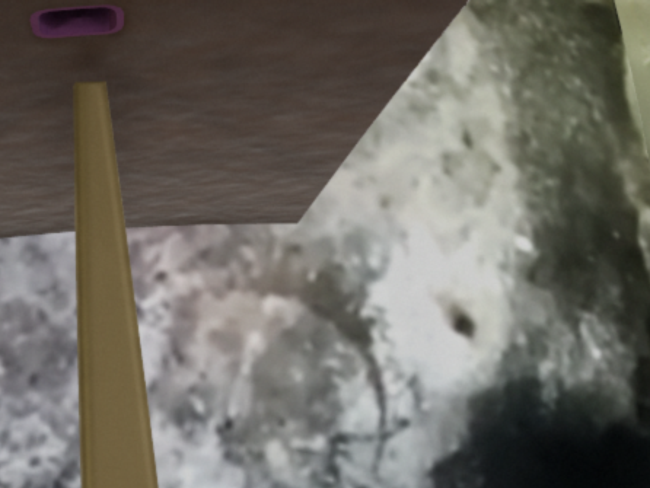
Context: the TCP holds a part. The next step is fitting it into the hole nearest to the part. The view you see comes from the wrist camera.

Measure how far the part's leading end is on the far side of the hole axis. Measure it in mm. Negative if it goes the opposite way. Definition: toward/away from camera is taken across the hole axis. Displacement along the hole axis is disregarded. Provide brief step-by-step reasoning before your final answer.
Leading end at (89, 83), hole at (77, 21)
Gap along the axis ≈ 1.8 mm
Pushed straight in, it lands at (88, 65)
Its miss has a component of 43.8 px to the far side
Scale that way ≈ 5.56 px/mm
Offset = 43.8 / 5.56 = 7.9 mm
=> 7.9
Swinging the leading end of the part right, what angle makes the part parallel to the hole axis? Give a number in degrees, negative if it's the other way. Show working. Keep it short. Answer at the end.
Leading end at (89, 83)
20 mm back along its center line: (107, 321)
If it were straight, that would be at (103, 318)
The difference has a component of 3.4 px right
At about 12.9 px/mm, that's 3.4 / 12.9 = 0.3 mm
Its back end leans asin(0.3 / 20) = 1° that way, so its leading end points left
=> 1
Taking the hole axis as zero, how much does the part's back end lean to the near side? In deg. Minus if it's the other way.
-8
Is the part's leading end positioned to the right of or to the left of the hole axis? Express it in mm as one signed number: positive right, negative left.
0.6
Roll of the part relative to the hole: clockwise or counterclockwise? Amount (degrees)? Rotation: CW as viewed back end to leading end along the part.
11° clockwise
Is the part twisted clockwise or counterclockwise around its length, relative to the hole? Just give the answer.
Clockwise
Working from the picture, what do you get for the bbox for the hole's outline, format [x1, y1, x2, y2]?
[35, 6, 116, 36]
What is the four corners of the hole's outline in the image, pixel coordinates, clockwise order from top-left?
(35, 12), (116, 6), (116, 31), (40, 36)
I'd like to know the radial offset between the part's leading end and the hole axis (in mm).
7.9
